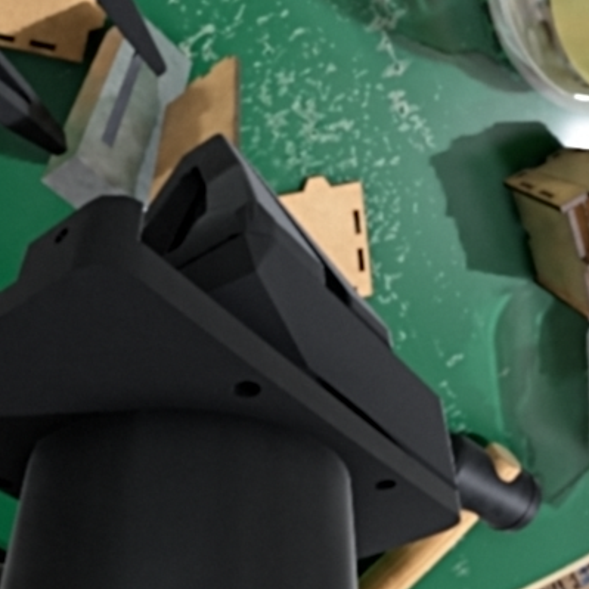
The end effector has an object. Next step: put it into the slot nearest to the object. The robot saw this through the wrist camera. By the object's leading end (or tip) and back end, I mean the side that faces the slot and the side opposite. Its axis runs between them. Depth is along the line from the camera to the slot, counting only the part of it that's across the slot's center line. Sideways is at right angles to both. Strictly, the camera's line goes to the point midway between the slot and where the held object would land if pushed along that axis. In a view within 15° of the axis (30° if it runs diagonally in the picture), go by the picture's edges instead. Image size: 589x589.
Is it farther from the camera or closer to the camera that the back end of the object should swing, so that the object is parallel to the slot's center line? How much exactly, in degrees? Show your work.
If it were straight, the object would be seen about 56° from end-on
It's seen about 62° from end-on
Its back end leans 62 - 56 = 6° farther from the camera, so its leading end points closer to the camera
Final answer: Closer, 6°

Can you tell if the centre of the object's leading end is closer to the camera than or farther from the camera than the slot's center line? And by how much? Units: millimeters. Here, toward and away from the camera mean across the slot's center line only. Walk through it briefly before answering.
Leading end at (160, 155), slot at (126, 87)
Gap along the axis ≈ 6.5 mm
Pushed straight in, it lands at (146, 164)
Its miss has a component of 29.4 px closer to the camera
Scale that way ≈ 1.71 px/mm
Offset = 29.4 / 1.71 = 17.2 mm
Final answer: Closer, 17.2 mm
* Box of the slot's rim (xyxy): [100, 37, 148, 149]
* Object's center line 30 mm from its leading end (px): (234, 104)
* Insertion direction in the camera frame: [-0.70, 0.44, 0.57]
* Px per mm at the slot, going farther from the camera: 1.6
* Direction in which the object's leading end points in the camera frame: [-0.73, 0.48, 0.49]
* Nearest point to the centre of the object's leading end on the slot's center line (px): (140, 77)
